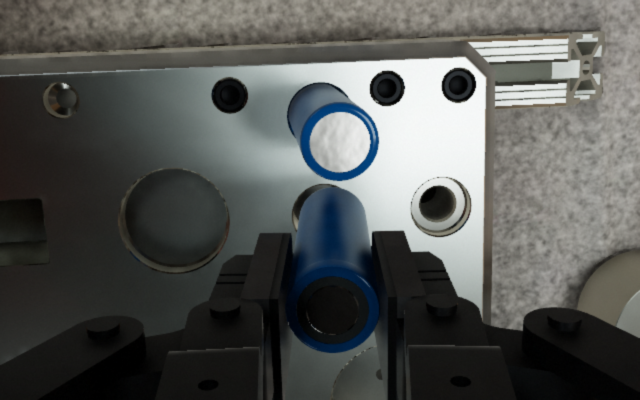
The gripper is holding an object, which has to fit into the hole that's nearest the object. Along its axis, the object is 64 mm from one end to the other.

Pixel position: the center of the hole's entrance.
[324, 215]
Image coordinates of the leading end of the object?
[332, 218]
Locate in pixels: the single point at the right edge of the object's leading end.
[366, 218]
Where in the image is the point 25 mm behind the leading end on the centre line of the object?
[332, 247]
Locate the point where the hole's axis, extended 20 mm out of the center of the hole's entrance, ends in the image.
[331, 233]
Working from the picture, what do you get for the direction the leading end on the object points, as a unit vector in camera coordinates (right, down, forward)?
[0.02, -0.25, 0.97]
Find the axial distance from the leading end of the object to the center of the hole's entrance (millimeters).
19 mm
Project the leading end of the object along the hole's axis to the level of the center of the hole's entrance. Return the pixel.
[325, 202]
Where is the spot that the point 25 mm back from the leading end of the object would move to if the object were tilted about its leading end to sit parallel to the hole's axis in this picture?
[344, 244]
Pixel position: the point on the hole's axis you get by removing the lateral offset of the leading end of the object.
[330, 232]
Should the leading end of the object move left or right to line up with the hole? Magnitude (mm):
0 mm
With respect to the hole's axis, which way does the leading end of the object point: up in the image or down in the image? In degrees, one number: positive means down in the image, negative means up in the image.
-1
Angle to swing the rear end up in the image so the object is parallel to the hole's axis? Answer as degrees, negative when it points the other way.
1
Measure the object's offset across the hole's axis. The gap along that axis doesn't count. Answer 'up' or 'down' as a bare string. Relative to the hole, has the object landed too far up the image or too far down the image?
up
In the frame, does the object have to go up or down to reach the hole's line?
It has to go down in the frame.
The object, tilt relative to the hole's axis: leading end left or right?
right
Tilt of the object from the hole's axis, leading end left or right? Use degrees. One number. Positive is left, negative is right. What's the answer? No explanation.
-6
